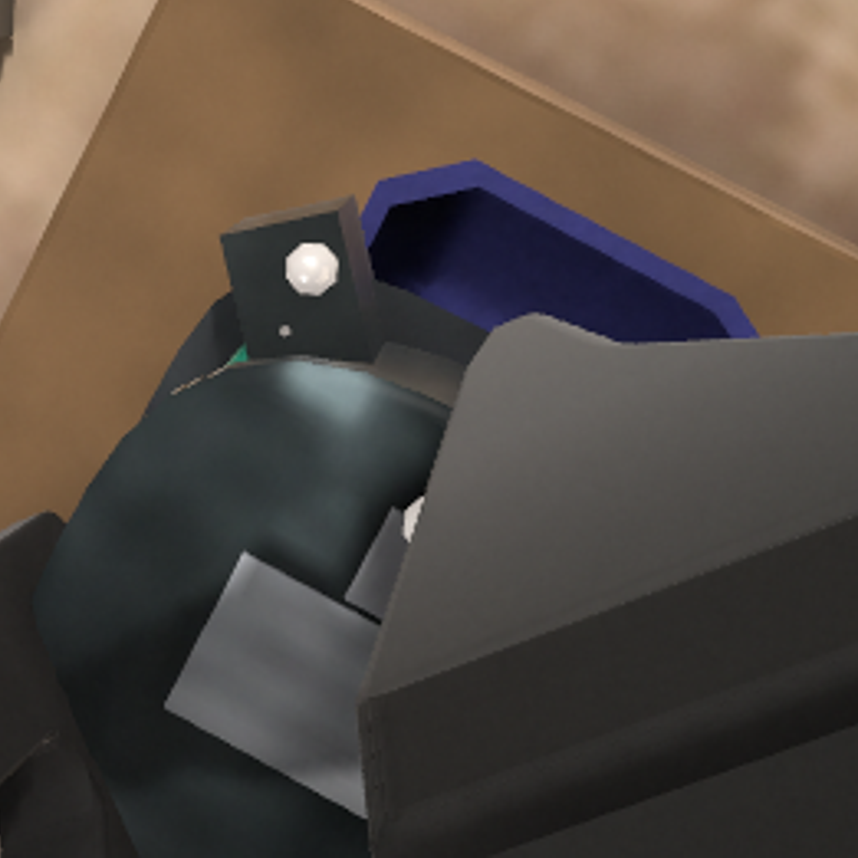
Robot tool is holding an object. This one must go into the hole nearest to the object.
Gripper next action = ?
Swing the object's tail end 3° right, pivoting on its leading end. Move the object 7 mm right and 4 mm toward the bottom of the picture. Then push it straight in.
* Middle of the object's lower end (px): x=398, y=558
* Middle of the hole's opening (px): x=511, y=474
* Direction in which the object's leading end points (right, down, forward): [0.15, -0.11, 0.98]

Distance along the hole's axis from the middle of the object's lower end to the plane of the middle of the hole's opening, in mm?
Unclear from nearly end-on: probably 29 to 46 mm. A side view would settle it.
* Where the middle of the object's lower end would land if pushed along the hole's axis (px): x=422, y=424
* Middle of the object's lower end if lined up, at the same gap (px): x=514, y=623
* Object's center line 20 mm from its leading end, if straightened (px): x=378, y=672
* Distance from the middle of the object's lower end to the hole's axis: 8 mm
